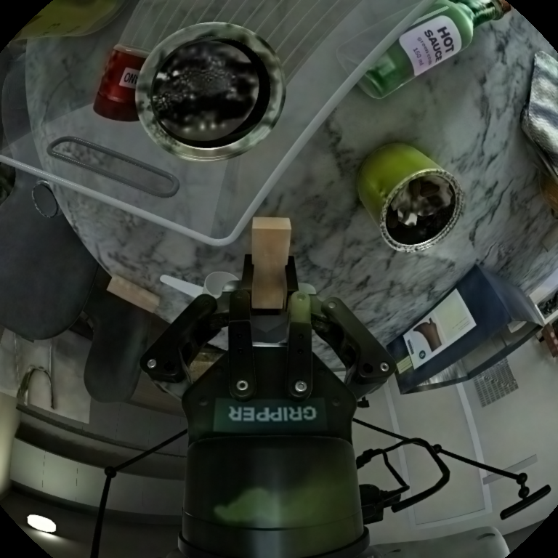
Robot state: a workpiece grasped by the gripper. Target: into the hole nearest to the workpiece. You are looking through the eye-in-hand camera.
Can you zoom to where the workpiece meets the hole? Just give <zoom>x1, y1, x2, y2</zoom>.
<zoom>180, 210, 320, 350</zoom>
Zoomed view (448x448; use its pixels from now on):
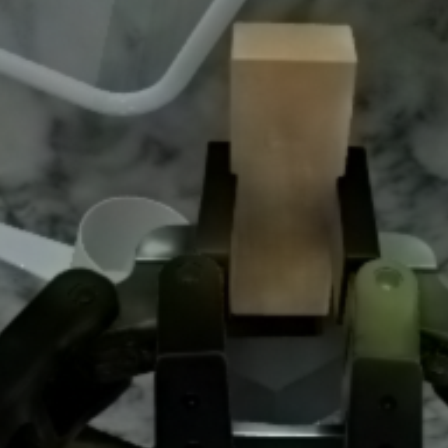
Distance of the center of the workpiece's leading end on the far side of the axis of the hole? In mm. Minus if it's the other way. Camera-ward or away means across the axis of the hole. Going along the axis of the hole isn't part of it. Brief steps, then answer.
Leading end at (279, 294), hole at (271, 310)
Gap along the axis ≈ 11.2 mm
Pushed straight in, it lands at (278, 319)
Its miss has a component of 8.6 px toward the camera
Scale that way ≈ 2.95 px/mm
Offset = 8.6 / 2.95 = 2.9 mm
=> -2.9
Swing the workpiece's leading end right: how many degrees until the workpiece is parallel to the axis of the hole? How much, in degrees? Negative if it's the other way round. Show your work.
Leading end at (279, 294)
50 mm back along its center line: (287, 141)
If it were straight, that would be at (284, 153)
The difference has a component of 3.0 px right
At about 4.62 px/mm, that's 3.0 / 4.62 = 0.6 mm
Its rear end leans asin(0.6 / 50) = 1° that way, so its leading end points left
=> 1
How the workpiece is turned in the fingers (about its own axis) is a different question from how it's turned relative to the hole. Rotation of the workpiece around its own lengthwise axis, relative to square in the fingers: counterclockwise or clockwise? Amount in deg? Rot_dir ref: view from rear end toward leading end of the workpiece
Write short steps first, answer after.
Across its leading end, its midline runs from (232, 294) to (326, 294)
Square in the fingers, that would run from (232, 293) to (326, 295)
So it's rolled about 1° counterclockwise
=> counterclockwise, 1°
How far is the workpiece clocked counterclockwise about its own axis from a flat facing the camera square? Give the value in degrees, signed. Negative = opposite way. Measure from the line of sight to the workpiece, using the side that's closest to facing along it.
3
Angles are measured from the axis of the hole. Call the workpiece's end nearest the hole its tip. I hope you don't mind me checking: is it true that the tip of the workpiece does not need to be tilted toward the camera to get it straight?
Yes
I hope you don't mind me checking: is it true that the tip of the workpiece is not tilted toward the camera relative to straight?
No
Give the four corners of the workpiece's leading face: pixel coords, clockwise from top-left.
(232, 273), (324, 274), (328, 316), (231, 315)
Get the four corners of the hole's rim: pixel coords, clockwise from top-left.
(221, 285), (318, 283), (323, 335), (221, 338)
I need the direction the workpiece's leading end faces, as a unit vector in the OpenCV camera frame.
[-0.07, 0.73, 0.68]
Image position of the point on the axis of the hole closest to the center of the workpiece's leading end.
(271, 285)
